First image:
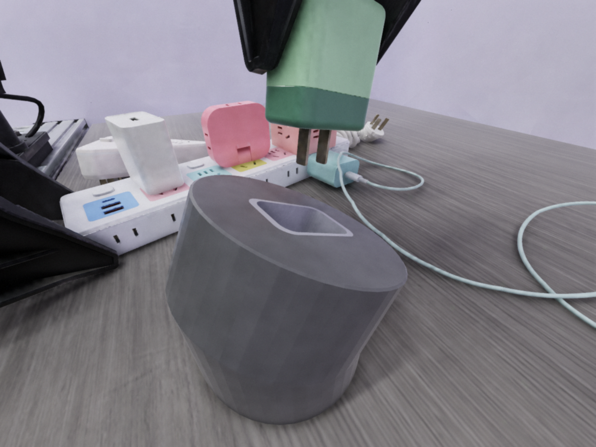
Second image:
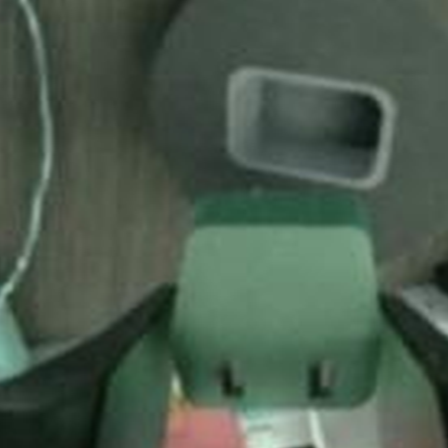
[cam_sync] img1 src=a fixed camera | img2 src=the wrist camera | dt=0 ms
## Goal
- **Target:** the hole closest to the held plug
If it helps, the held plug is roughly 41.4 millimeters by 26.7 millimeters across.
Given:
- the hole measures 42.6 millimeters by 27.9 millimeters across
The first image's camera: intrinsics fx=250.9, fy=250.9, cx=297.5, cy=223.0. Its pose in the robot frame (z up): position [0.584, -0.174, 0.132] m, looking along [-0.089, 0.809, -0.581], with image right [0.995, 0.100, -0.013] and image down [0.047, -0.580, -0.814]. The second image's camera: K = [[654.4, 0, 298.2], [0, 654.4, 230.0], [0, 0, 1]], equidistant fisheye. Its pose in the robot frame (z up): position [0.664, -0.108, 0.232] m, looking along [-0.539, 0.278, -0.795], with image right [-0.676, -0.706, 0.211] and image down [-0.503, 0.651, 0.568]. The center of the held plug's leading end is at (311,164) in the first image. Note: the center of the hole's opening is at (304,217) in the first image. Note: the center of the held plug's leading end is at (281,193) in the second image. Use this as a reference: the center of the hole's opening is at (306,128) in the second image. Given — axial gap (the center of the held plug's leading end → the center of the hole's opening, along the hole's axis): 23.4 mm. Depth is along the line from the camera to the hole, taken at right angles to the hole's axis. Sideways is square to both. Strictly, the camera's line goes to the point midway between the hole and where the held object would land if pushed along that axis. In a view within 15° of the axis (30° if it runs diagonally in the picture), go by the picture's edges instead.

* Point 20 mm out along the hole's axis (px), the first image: (321,178)
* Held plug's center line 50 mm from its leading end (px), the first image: (327,32)
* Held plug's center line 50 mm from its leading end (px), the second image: (277,337)
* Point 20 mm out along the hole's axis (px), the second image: (288,157)
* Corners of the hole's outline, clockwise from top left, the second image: (238,73), (385,95), (373,184), (236,158)
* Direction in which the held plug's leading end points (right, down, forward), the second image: [0.00, -0.64, 0.77]
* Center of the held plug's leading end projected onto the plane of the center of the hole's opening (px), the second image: (303,157)
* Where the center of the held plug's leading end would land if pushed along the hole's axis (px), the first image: (293,209)
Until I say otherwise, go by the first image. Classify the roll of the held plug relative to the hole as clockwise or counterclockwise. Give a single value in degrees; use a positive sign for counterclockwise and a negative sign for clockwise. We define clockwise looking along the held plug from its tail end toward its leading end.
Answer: 3
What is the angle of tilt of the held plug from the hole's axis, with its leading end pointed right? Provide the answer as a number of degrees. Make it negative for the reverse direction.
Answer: 16
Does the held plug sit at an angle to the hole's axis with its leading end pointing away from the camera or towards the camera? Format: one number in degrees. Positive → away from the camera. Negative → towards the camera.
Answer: 6
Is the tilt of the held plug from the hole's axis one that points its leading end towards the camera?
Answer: No
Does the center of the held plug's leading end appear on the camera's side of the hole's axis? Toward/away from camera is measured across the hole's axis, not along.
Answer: No
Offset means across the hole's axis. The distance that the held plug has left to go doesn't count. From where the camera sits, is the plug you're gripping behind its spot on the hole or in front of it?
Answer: Behind
